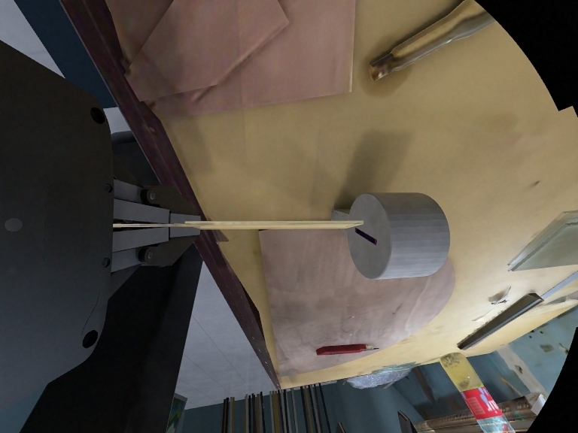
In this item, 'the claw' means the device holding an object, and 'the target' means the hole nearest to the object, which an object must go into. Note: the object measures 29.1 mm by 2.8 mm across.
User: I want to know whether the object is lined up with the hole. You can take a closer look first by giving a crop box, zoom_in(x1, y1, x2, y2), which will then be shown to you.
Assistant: zoom_in(190, 110, 410, 330)
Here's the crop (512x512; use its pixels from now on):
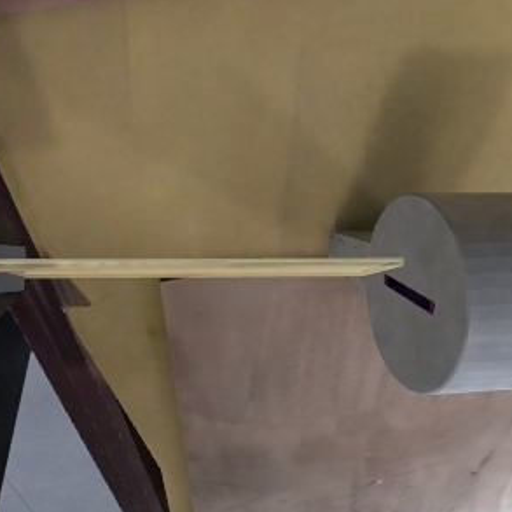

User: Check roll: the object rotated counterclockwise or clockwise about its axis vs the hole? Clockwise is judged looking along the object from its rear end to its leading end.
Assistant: counterclockwise

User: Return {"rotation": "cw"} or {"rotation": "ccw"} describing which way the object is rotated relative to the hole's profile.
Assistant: {"rotation": "ccw"}

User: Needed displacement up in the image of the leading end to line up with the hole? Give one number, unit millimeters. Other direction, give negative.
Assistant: -9

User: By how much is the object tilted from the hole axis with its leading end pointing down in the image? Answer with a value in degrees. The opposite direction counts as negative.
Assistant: 1

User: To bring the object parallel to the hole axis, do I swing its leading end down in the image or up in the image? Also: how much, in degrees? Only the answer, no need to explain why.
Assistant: up, 1°

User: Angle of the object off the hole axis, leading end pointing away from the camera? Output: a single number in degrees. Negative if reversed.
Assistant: 1

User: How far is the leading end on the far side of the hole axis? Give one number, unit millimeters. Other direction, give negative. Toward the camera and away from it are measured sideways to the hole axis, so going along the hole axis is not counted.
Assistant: 0

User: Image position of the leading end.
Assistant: (385, 267)

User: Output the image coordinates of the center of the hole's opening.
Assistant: (406, 292)

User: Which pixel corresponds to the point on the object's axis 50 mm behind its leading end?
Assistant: (243, 267)

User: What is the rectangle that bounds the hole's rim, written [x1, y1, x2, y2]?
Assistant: [386, 275, 430, 312]

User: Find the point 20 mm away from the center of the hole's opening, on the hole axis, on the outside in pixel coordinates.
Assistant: (351, 294)

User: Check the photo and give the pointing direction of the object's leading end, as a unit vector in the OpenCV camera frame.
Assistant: [0.99, 0.00, 0.17]

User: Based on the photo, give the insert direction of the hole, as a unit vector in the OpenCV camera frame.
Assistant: [0.99, -0.02, 0.15]

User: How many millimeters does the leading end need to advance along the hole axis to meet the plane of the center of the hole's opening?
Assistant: 7 mm

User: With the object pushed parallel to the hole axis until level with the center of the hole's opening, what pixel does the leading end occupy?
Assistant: (404, 266)
